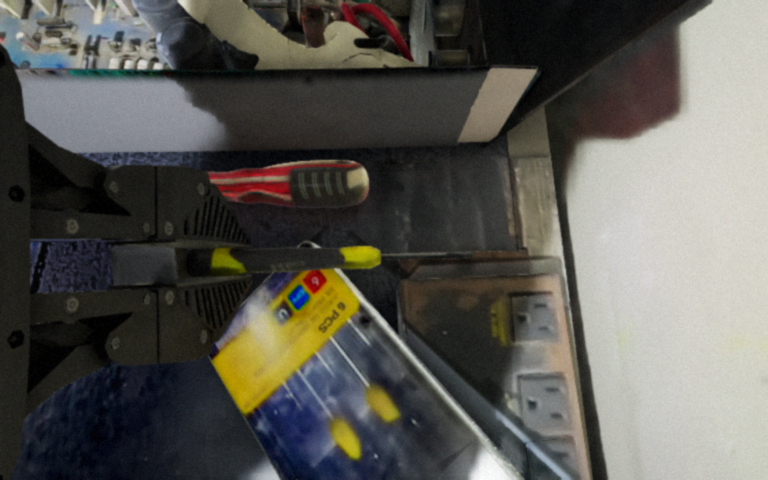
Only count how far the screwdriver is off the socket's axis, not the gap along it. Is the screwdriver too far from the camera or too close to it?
Too close to the camera, by 2.7 mm.
